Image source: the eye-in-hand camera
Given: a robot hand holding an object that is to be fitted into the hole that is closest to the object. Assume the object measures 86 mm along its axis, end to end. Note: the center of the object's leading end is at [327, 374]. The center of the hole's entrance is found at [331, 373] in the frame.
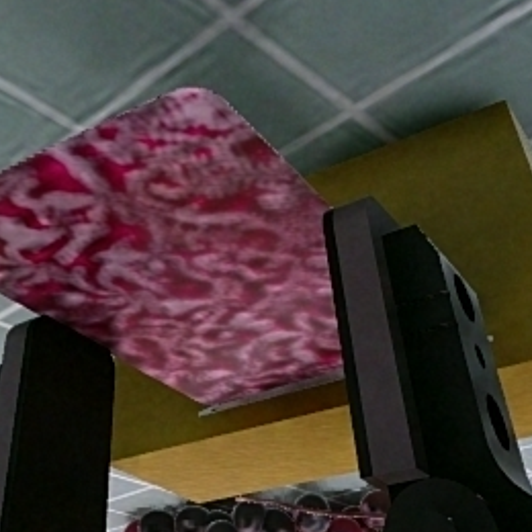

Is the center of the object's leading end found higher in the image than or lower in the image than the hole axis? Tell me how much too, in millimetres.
lower, 0.7 mm

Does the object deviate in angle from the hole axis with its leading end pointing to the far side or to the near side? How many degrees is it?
0 degrees

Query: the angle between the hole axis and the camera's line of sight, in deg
32 degrees

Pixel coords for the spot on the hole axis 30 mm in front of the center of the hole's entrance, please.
[255, 317]

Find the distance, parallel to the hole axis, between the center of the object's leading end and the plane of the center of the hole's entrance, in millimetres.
1.5 mm

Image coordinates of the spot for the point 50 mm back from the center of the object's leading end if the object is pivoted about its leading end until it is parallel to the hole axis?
[185, 270]

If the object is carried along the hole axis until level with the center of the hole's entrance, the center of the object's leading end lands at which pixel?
[330, 377]
